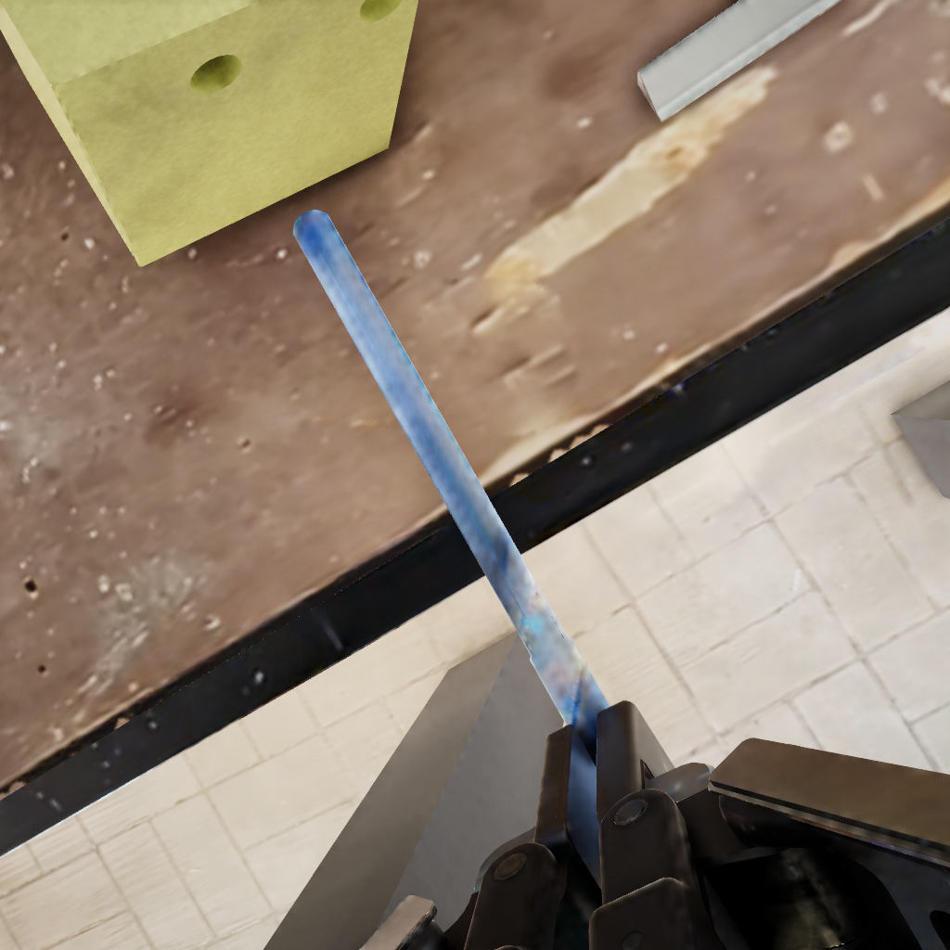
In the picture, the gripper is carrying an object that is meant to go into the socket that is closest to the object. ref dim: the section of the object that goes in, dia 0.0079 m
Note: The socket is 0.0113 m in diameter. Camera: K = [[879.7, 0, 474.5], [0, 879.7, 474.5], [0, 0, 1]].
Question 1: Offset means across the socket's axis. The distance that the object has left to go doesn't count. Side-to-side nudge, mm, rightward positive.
-0.8 mm
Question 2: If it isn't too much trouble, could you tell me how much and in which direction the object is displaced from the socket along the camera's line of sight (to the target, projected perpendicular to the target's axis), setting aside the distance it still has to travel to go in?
3.5 mm away from the camera
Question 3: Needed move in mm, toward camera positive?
3.5 mm
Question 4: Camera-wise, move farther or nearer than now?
Nearer
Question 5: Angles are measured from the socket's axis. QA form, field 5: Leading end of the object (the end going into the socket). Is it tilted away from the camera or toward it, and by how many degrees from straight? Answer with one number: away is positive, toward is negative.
3°
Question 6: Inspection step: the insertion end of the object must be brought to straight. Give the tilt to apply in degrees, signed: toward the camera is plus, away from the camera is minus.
3°
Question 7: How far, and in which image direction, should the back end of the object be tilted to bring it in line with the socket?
2° to the right
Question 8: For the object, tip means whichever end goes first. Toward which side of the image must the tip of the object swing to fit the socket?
Left
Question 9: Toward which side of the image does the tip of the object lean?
Right
